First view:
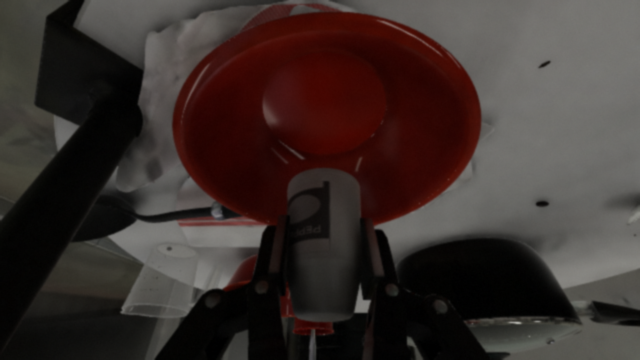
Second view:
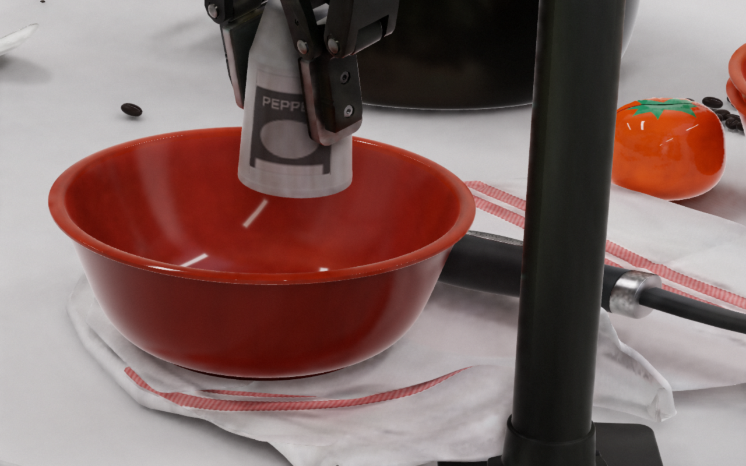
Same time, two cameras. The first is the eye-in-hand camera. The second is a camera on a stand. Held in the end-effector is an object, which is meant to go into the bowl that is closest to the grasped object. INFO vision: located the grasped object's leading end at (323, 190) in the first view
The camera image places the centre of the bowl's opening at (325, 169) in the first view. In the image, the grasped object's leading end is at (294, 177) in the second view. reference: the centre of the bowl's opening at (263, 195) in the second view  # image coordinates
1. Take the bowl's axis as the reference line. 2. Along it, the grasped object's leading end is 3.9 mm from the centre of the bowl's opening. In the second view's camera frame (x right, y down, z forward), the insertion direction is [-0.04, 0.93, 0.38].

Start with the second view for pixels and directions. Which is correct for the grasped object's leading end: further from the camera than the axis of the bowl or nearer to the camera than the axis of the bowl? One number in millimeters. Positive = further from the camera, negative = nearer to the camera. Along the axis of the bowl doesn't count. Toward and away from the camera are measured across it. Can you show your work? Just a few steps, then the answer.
The second view: leading end at (294, 177), bowl at (263, 195)
The first view: leading end at (323, 190), bowl at (325, 169)
Let g be the gap along the axis, d the offset away from the second view's camera, and s the offset to the right in the second view
s ≈ 12.0 mm
In the second view it looks 7.1 mm out along the axis: 0.93 g + 0.36 d = 7.1
In the first view it looks -1.7 mm across the axis (right is positive): 0.71 d - 0.71 s = -1.7
Solving: g = 3.9 mm, d = 9.6 mm
Answer: 9.6
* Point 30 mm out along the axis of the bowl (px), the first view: (327, 214)
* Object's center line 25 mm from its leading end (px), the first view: (323, 226)
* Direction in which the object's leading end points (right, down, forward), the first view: [0.01, -0.80, 0.60]
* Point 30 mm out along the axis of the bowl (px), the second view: (264, 121)
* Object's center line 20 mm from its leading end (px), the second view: (297, 129)
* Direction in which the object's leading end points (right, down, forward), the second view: [-0.06, 0.92, 0.38]
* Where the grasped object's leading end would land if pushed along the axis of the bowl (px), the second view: (294, 187)
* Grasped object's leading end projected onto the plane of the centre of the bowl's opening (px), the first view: (323, 185)
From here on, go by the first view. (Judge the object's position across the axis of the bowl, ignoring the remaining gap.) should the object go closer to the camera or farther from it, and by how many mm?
closer to the camera, 15.3 mm
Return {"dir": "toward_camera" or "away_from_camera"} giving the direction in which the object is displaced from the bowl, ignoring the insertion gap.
{"dir": "away_from_camera"}
